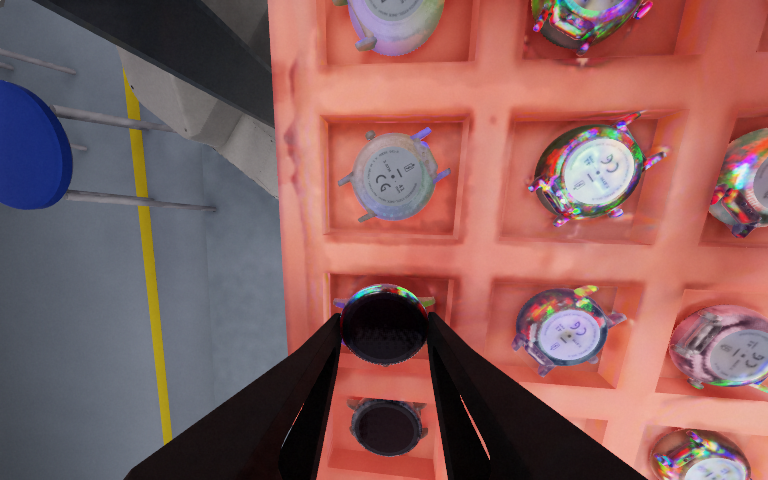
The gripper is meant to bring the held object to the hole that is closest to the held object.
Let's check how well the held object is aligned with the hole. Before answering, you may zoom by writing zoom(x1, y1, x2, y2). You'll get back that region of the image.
zoom(240, 170, 520, 450)
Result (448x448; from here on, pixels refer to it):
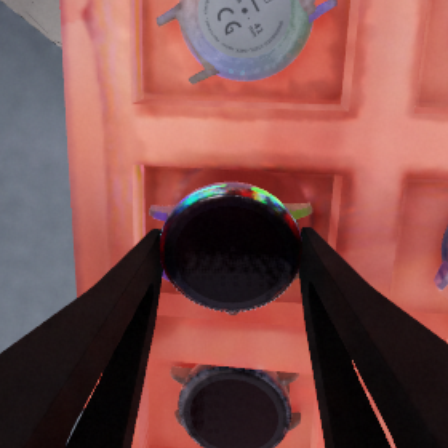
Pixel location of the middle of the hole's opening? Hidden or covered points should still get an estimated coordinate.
[231, 248]
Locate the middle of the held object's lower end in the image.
[231, 234]
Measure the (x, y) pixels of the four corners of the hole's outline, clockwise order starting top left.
[130, 163], [343, 174], [329, 330], [135, 313]
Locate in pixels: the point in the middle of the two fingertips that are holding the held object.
[230, 244]
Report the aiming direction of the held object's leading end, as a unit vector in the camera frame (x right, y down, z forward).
[0.03, -0.25, 0.97]
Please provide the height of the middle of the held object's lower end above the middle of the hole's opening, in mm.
3.2 mm
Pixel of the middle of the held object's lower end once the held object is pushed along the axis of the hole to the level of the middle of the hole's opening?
[232, 229]
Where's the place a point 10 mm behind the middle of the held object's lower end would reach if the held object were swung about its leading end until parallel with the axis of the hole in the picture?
[228, 252]
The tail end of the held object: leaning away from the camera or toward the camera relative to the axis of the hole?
Away
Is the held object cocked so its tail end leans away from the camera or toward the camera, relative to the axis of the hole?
Away
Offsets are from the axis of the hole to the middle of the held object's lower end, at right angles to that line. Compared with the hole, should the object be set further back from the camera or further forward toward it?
Further back
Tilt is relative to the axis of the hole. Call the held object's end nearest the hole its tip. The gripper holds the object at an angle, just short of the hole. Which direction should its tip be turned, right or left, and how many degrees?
Right, 4 degrees
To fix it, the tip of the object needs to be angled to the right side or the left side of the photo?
It needs to be angled to the right side.
